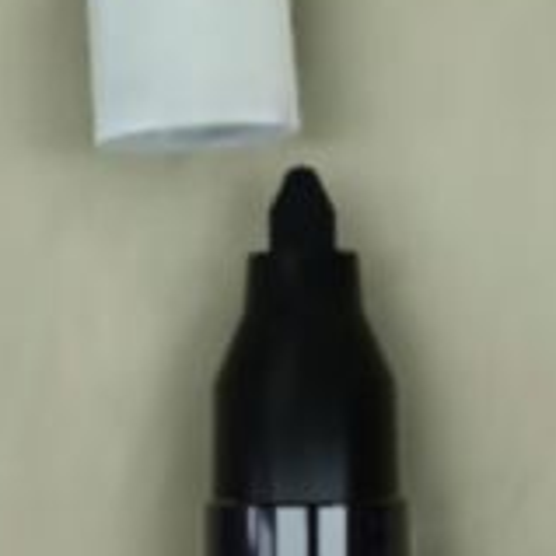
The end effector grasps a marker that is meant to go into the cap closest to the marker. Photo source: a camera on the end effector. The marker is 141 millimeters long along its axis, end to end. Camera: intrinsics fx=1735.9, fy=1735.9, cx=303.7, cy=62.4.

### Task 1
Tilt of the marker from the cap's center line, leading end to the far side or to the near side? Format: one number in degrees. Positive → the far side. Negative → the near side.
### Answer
1
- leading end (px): [301, 164]
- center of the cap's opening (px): [198, 138]
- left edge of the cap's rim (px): [98, 145]
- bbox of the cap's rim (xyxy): [98, 123, 296, 151]
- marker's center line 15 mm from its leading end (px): [304, 377]
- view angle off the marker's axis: 82°
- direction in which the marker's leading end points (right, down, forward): [-0.02, -0.98, 0.19]
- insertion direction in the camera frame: [-0.08, -0.98, 0.16]
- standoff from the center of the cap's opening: 2.2 mm
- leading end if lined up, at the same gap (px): [200, 169]
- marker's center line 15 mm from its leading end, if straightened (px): [317, 376]
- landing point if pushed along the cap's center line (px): [298, 134]
